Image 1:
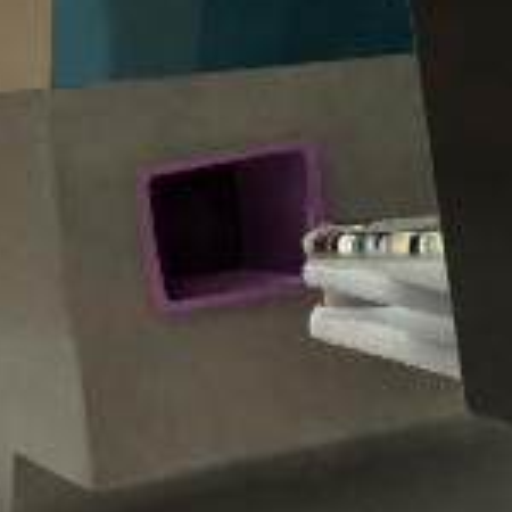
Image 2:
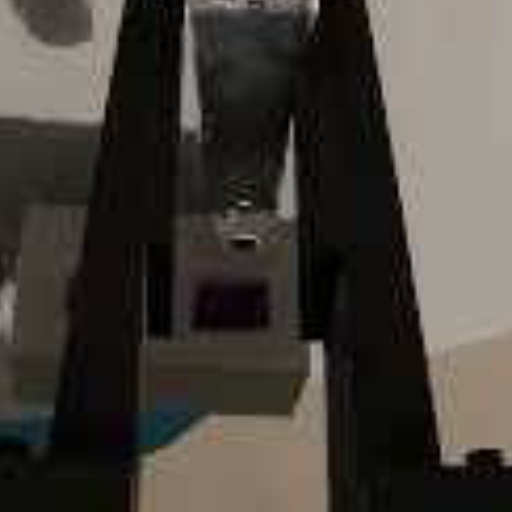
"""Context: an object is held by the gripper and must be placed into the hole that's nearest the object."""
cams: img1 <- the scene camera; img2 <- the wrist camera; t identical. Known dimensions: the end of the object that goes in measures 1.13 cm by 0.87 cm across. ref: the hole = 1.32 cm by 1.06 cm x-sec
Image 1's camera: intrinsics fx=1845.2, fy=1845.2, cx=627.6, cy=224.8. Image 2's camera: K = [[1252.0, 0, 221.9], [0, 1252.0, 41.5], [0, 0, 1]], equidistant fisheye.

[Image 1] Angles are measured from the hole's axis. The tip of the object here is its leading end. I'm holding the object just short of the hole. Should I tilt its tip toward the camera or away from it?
Away from the camera.
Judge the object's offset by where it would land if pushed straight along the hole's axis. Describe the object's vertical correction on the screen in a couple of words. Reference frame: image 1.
Move it up
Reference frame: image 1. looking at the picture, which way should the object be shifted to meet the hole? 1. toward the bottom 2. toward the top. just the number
2
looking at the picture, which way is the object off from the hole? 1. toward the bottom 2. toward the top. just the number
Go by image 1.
1
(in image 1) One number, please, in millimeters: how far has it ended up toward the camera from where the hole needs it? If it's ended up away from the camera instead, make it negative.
-1 mm
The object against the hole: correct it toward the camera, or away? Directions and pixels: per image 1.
toward the camera
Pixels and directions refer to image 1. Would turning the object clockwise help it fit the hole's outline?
No.
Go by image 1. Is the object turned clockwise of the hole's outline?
Yes.
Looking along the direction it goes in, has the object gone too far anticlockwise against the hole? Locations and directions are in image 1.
No
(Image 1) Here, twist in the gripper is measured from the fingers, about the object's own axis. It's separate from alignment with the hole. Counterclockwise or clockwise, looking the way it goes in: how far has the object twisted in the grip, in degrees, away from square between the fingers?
clockwise, 2 degrees
